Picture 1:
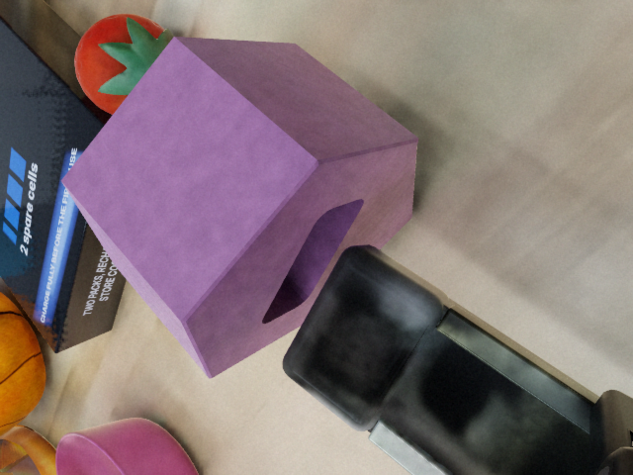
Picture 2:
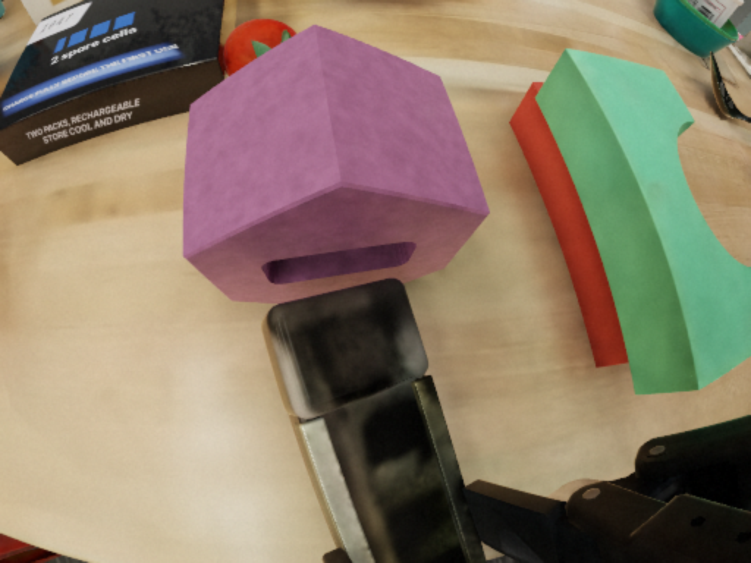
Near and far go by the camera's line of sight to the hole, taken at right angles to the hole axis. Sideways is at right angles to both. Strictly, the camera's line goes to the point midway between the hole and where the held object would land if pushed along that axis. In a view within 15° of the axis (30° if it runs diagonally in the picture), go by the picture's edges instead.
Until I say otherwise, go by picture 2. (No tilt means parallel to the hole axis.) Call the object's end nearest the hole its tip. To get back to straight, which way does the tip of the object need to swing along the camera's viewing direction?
Away from the camera

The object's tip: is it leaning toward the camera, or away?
toward

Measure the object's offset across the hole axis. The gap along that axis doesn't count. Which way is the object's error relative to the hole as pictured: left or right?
Left

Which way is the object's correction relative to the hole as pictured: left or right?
Right

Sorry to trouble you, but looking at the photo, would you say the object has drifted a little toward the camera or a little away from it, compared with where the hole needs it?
toward

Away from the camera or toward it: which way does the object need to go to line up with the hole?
away

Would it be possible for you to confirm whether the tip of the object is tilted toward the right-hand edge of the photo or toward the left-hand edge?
It is tilted toward the left-hand edge.

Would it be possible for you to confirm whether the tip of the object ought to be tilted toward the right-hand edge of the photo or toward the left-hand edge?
It ought to be tilted toward the right-hand edge.
